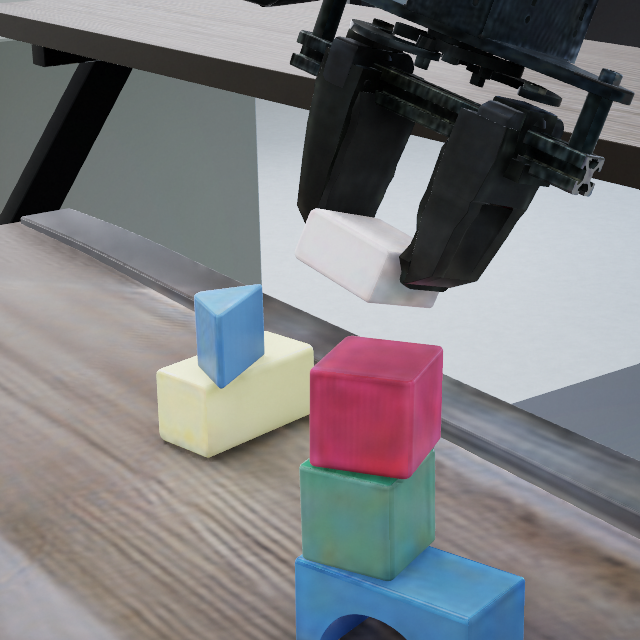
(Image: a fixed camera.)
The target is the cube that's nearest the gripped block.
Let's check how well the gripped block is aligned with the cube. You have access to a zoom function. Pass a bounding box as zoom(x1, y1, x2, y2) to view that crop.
zoom(190, 200, 470, 480)
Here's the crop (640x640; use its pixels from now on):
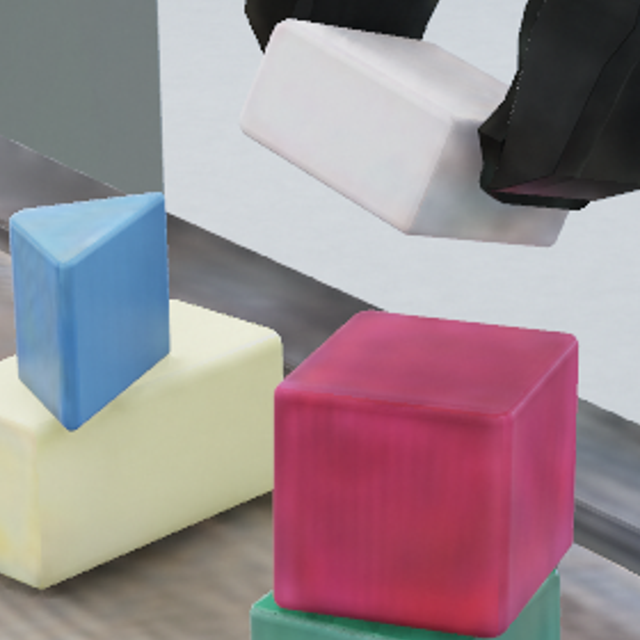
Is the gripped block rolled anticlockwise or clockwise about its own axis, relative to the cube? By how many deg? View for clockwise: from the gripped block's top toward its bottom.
clockwise, 23 degrees
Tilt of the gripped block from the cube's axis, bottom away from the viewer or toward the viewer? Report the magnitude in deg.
toward, 4 degrees
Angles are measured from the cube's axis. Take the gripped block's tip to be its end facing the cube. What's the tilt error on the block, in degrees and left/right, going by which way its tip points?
22° left
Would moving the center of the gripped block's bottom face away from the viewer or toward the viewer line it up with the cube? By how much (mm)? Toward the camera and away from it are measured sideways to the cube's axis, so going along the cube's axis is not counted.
toward, 2.9 mm
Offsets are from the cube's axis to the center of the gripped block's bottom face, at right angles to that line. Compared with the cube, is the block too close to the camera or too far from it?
Too far
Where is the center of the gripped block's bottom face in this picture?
(394, 190)
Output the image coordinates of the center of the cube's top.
(428, 357)
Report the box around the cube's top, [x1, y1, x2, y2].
[268, 304, 581, 415]
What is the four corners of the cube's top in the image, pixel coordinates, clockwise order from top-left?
(268, 386), (357, 304), (581, 329), (505, 415)
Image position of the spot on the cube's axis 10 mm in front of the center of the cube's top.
(427, 279)
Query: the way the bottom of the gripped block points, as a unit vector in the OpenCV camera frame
[-0.36, 0.90, 0.25]
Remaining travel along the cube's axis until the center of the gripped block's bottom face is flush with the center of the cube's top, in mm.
20.4 mm
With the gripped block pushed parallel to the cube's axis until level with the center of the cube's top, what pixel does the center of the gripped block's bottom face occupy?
(395, 349)
